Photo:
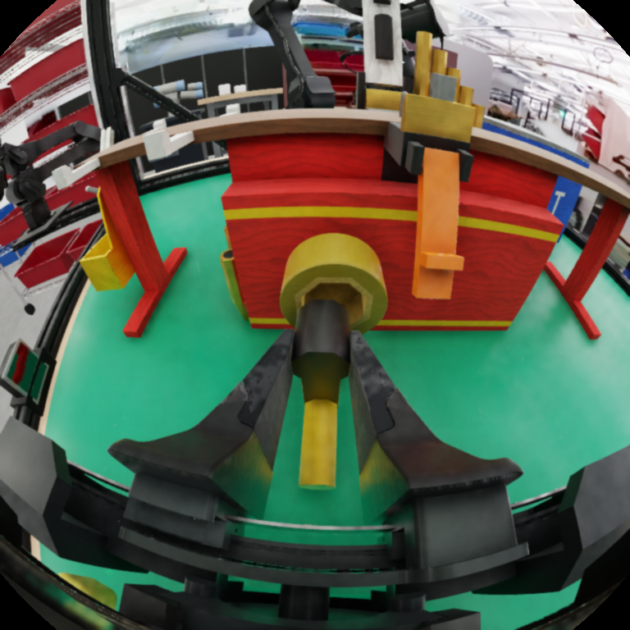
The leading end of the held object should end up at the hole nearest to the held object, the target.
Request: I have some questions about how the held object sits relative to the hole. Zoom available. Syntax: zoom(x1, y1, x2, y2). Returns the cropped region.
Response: zoom(170, 200, 470, 500)
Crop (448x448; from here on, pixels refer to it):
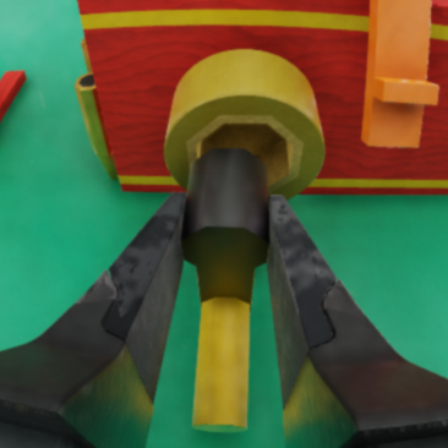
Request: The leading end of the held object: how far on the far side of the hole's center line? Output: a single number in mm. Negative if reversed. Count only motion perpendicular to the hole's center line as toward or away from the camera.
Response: +3.8
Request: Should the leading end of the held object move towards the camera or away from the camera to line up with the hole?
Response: towards
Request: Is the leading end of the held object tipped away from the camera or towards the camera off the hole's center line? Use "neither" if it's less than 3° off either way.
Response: neither
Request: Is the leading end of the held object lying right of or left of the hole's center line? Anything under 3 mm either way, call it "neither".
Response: left
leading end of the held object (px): [229, 175]
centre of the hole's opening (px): [244, 159]
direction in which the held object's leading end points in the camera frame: [0.05, -0.72, 0.69]
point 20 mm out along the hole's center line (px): [244, 214]
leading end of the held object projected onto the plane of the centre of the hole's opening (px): [229, 168]
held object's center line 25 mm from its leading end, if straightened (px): [226, 246]
